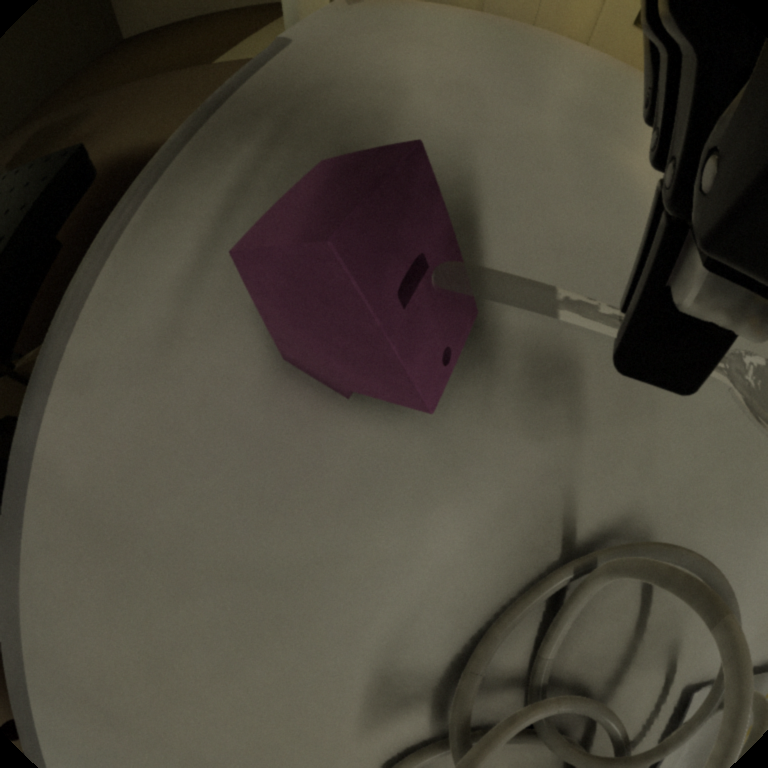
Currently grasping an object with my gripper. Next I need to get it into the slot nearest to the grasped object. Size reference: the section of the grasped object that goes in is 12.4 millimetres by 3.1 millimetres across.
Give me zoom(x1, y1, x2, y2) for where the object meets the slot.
zoom(340, 130, 600, 390)
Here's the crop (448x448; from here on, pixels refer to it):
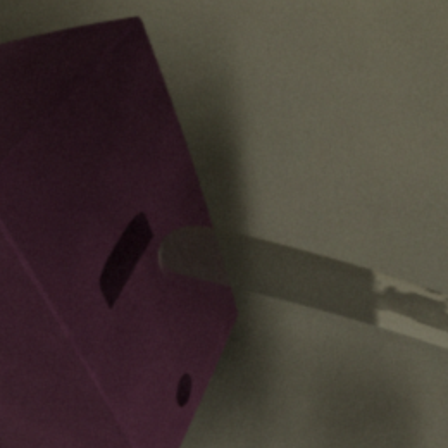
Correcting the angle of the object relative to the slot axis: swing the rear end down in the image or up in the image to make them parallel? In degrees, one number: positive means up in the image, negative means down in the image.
+10
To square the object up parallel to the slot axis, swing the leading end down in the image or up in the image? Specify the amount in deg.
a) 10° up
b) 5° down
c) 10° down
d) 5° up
c
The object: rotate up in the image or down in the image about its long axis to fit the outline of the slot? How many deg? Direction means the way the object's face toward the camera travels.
9° down
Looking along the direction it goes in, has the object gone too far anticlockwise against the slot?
No
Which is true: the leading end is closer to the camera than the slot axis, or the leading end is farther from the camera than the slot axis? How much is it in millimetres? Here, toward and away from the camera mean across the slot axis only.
6.2 mm farther
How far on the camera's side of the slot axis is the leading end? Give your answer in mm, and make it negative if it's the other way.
-6.2
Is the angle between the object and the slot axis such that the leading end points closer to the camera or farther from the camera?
Closer
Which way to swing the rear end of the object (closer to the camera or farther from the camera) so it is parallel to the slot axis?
Closer
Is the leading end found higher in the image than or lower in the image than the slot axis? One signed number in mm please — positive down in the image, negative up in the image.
-1.9
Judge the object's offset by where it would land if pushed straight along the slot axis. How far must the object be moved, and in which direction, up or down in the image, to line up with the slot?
1.9 mm down
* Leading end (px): [162, 244]
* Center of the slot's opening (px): [126, 255]
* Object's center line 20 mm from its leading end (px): [294, 280]
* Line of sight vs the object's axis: 70°
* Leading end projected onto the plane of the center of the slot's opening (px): [148, 243]
